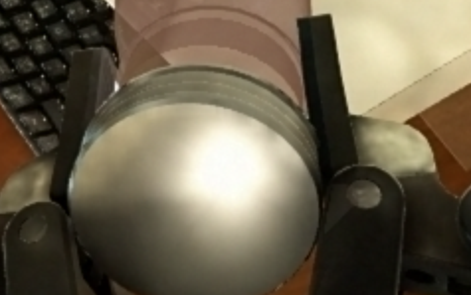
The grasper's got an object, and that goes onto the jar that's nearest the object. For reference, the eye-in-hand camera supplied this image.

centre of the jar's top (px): [204, 130]
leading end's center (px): [200, 174]
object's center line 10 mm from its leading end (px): [196, 208]
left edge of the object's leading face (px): [79, 160]
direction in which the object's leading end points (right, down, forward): [0.10, -0.43, 0.90]
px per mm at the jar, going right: 5.3
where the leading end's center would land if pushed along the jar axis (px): [204, 138]
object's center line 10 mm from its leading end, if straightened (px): [196, 213]

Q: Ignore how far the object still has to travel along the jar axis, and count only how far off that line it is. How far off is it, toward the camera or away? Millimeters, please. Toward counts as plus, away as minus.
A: -1.7 mm

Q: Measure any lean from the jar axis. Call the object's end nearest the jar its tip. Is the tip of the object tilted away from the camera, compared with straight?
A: Yes

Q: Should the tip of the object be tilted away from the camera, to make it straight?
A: No

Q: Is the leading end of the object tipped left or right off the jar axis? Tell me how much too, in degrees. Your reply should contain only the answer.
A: right, 0.6 deg
